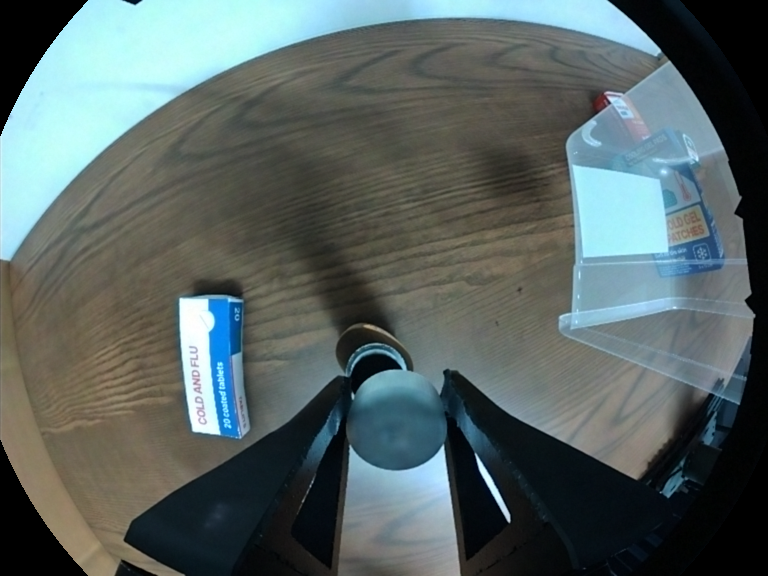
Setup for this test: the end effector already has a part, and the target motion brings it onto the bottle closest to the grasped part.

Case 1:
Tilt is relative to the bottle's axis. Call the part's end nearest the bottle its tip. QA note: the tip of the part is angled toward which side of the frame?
Right
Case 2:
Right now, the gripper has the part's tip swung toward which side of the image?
Right
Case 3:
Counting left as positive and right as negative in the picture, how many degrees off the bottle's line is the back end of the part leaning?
7°
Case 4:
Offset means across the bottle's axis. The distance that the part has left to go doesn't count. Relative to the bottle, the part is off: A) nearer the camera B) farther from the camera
B
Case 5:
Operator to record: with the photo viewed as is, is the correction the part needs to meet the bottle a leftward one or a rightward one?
Leftward
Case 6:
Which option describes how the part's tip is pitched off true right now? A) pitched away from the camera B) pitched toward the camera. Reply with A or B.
B
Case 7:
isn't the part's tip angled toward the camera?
yes
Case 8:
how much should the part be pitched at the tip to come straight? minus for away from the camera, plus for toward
-5°
